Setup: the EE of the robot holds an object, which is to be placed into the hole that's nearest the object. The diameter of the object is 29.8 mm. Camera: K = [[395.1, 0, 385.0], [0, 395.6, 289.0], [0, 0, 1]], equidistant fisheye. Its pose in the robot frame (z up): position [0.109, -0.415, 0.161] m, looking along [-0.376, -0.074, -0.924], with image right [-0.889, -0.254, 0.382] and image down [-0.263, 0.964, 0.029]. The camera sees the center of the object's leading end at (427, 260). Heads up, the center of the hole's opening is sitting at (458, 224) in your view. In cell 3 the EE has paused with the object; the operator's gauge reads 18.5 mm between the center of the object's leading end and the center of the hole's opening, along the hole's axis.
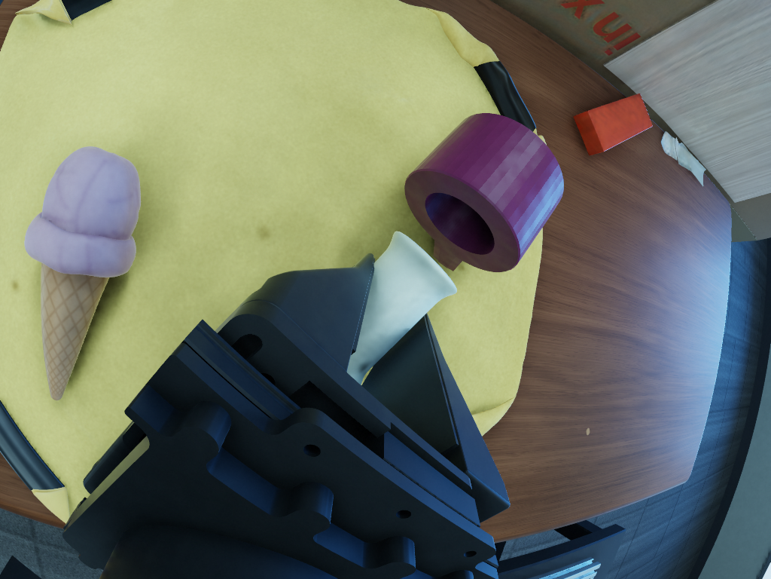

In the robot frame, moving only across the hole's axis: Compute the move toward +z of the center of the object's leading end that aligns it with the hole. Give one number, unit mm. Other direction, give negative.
0.3

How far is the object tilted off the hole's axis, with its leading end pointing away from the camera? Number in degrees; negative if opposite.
-14

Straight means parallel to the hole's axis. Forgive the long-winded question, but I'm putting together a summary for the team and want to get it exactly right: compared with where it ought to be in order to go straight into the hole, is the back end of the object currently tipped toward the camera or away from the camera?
Away

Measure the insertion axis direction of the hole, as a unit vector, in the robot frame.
[-0.46, -0.89, 0.00]

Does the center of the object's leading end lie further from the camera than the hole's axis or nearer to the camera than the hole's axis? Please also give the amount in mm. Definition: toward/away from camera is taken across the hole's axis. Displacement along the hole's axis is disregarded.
0.2 mm further

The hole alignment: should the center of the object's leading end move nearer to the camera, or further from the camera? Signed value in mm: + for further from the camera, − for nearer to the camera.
-0.2

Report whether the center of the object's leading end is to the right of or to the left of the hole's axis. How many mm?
0.5 mm left

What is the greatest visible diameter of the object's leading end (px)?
86

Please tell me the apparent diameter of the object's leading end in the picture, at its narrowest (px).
10

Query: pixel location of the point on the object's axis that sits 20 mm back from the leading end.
(386, 301)

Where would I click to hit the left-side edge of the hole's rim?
(426, 198)

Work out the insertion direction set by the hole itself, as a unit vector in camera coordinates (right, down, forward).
[0.63, -0.74, 0.24]

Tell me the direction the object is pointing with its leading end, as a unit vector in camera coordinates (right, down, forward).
[0.70, -0.71, -0.01]

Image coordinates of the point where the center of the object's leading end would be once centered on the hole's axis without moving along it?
(428, 261)

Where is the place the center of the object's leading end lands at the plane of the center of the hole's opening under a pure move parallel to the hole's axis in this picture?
(457, 224)
